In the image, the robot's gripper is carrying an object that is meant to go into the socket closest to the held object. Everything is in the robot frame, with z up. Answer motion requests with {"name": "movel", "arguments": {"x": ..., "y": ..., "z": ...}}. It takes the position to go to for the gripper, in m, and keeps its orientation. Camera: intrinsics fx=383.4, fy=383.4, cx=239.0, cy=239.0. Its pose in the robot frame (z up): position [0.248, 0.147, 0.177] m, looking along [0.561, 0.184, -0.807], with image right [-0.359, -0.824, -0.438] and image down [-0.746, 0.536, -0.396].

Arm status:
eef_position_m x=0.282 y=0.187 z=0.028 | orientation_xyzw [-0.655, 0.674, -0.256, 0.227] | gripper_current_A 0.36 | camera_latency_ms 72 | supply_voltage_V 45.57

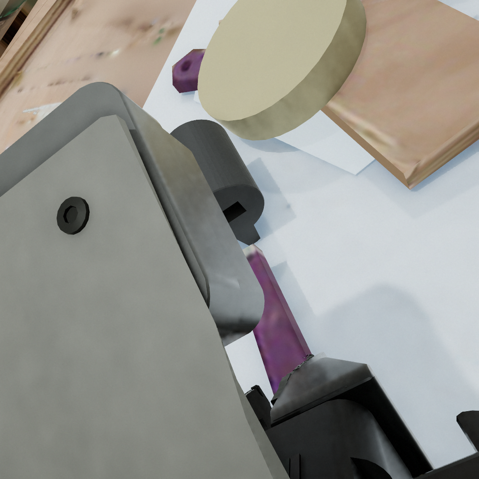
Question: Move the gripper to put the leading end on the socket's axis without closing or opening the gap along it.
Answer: {"name": "movel", "arguments": {"x": 0.282, "y": 0.185, "z": 0.037}}
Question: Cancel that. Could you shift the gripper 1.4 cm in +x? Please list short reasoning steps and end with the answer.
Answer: Now at x=0.282 y=0.187 z=0.028
Move by x=0.014 y=0.000 z=0.000
x: 0.282 + 0.014 = 0.296
y: 0.187 + 0.000 = 0.187
z: 0.028 + 0.000 = 0.028
=> {"name": "movel", "arguments": {"x": 0.296, "y": 0.187, "z": 0.028}}
